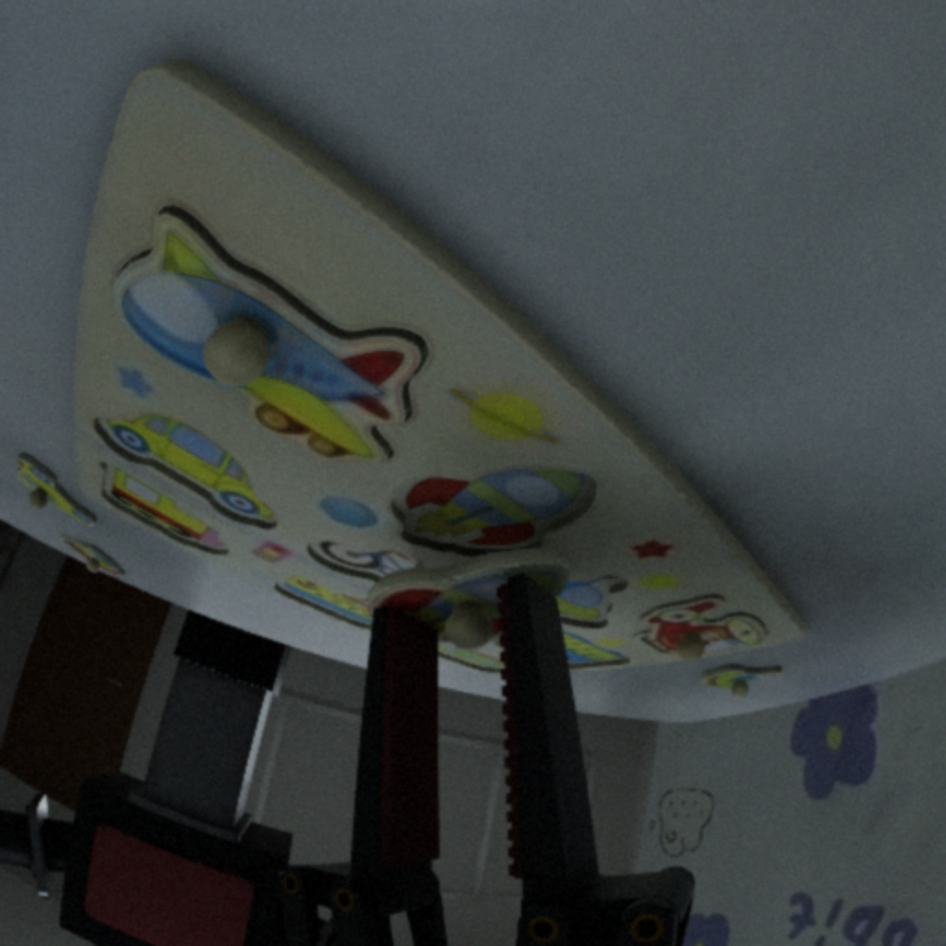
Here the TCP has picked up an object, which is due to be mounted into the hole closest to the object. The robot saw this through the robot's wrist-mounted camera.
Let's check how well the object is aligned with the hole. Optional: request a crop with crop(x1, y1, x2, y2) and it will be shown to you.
crop(330, 360, 730, 760)
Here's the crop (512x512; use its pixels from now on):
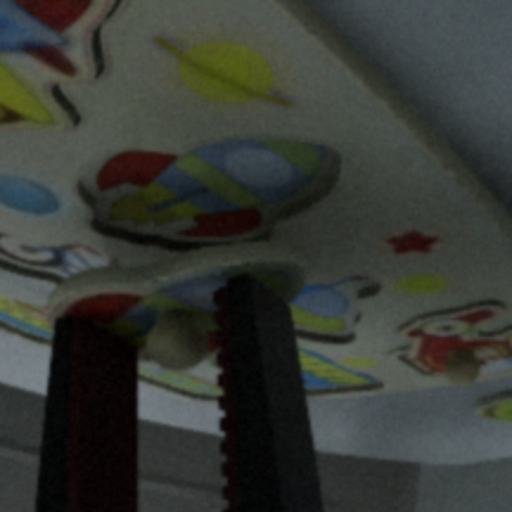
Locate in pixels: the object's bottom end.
(168, 302)
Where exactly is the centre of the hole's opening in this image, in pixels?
(198, 202)
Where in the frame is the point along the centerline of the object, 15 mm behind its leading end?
(168, 365)
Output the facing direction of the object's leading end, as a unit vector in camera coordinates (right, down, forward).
[0.00, -0.78, 0.63]
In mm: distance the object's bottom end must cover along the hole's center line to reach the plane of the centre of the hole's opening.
20.0 mm
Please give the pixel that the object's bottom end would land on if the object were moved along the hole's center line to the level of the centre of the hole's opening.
(183, 224)
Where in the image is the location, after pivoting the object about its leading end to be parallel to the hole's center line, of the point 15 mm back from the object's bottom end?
(156, 366)
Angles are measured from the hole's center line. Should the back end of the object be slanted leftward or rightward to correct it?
It should be slanted leftward.
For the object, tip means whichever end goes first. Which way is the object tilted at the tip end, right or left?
Left
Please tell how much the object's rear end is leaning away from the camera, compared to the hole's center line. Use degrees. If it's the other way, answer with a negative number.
-6
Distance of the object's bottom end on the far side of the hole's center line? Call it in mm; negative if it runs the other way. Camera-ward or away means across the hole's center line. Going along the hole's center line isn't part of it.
12.2
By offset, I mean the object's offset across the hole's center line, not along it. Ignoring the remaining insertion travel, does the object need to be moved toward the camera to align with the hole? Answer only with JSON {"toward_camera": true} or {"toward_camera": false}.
{"toward_camera": true}
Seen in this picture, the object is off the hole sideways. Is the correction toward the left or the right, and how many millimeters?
Toward the right, 2.6 mm
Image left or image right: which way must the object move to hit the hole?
Image right
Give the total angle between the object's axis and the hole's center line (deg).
11°
